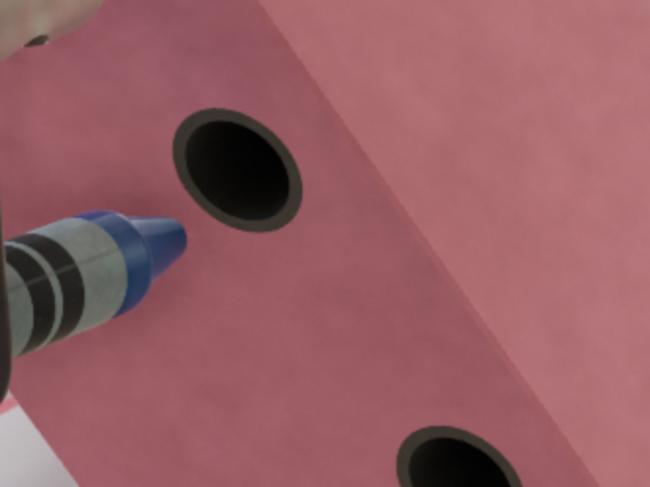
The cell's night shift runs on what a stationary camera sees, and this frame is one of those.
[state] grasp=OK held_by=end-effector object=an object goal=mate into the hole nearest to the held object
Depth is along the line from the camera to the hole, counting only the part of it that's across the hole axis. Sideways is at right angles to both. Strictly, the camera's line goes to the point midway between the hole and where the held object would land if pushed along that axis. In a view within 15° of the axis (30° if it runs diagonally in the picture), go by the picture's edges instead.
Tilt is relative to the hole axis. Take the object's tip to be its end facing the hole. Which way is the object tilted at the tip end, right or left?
Right
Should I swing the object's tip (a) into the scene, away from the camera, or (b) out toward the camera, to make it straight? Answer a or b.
b
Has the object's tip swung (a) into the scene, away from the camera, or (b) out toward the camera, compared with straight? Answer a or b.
a
